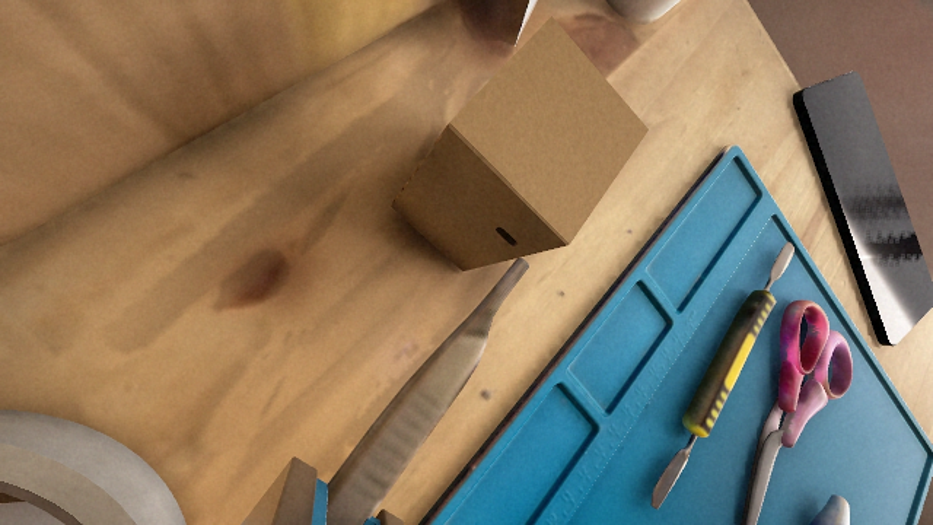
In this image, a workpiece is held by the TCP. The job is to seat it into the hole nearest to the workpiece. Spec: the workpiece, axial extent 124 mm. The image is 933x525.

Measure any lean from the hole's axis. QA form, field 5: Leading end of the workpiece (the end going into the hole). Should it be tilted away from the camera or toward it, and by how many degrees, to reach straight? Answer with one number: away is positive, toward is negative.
7°
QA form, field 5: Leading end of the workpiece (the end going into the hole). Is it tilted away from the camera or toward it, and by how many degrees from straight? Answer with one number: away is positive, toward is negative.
-7°
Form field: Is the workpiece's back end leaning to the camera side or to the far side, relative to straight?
The back end leans 7° to the far side.
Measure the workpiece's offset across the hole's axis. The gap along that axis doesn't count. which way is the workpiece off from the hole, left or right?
right
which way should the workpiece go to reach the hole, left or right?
left
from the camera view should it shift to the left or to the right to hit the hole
to the left
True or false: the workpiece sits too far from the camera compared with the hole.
False
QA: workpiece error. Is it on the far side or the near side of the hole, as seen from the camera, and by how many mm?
Near side, 3.5 mm
